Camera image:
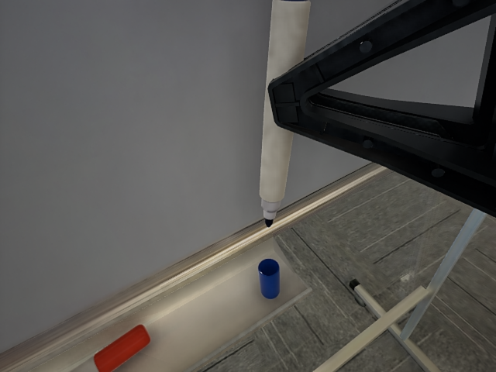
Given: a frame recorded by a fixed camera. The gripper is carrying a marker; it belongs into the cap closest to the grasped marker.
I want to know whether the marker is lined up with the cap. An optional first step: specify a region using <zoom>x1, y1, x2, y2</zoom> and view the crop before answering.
<zoom>180, 160, 320, 300</zoom>
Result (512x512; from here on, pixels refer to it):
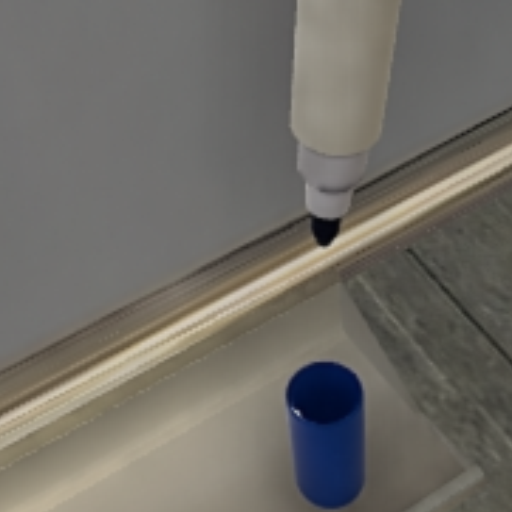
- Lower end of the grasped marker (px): [323, 244]
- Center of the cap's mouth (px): [324, 392]
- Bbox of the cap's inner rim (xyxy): [291, 364, 357, 422]
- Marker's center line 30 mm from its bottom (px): [342, 60]
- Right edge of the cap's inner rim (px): [357, 391]
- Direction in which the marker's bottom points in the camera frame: [-0.03, 0.78, 0.63]
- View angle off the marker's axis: 43.4°
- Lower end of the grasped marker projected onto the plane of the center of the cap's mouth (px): [327, 331]
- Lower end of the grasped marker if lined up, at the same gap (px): [319, 306]
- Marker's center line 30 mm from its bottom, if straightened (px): [315, 67]
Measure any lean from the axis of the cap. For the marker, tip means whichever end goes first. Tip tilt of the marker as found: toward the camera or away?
As found, the tip is tilted 2.2° toward the camera.
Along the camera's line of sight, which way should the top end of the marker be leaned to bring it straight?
Toward the camera
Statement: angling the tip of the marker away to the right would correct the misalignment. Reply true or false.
true
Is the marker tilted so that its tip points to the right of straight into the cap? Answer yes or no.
no
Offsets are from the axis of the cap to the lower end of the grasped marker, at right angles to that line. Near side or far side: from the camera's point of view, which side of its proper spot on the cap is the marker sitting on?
Far side
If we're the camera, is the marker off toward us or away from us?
away from us
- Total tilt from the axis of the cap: 6.3°
